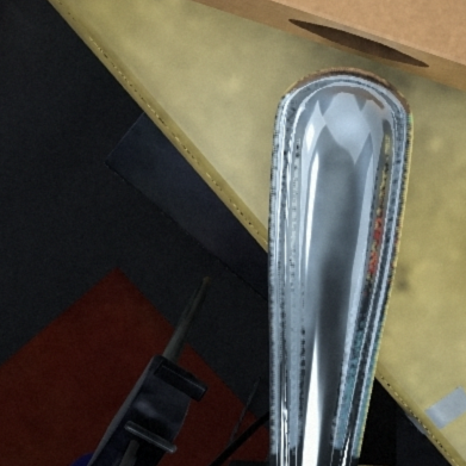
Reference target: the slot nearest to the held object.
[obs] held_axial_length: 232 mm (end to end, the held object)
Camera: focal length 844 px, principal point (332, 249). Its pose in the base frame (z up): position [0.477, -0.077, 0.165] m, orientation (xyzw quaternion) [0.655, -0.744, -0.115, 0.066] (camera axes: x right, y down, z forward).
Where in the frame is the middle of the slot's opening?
(358, 43)
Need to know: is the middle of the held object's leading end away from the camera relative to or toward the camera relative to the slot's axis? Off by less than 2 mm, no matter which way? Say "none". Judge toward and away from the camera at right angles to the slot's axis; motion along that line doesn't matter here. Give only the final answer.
away
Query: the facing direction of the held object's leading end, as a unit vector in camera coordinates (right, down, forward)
[0.09, -1.00, 0.00]
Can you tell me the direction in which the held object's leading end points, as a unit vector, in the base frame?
[0.94, -0.21, -0.26]
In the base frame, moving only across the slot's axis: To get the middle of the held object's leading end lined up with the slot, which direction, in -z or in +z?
+z
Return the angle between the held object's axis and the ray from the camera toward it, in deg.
78.1°
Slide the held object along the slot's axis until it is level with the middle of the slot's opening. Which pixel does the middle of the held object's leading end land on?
(356, 47)
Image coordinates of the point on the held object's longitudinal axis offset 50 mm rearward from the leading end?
(318, 398)
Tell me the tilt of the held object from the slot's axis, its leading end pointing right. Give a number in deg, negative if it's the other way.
-12.6
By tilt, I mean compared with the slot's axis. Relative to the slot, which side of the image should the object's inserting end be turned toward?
Right
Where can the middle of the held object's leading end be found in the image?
(349, 67)
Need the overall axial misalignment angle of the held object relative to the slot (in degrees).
12.6°
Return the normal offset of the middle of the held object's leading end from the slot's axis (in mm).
3 mm
